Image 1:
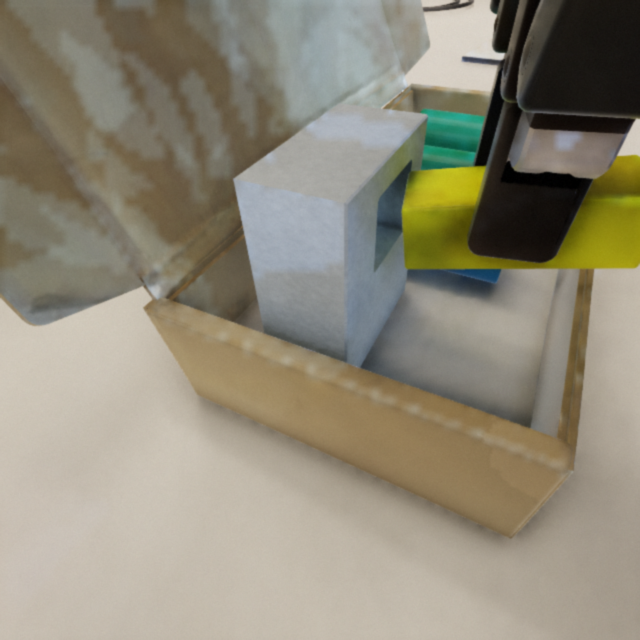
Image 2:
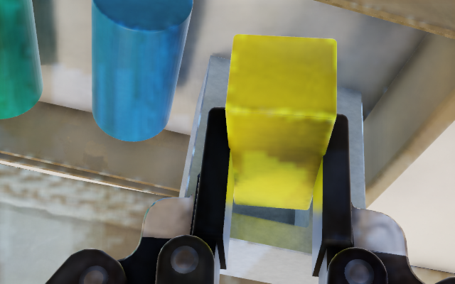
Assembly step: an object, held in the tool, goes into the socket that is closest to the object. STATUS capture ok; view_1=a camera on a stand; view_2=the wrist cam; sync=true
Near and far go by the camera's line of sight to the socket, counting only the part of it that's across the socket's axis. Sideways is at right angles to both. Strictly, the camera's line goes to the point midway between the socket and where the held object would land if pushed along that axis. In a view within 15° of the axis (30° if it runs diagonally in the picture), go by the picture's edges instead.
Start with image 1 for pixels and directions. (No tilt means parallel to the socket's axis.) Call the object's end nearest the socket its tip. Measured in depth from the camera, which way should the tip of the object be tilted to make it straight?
Away from the camera
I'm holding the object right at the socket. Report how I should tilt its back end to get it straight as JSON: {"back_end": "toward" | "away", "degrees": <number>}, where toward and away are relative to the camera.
{"back_end": "toward", "degrees": 8}
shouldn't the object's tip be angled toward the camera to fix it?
no
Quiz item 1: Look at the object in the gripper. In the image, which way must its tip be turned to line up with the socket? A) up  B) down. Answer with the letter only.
A
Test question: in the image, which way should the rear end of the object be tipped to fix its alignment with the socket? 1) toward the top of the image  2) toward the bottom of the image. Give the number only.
2
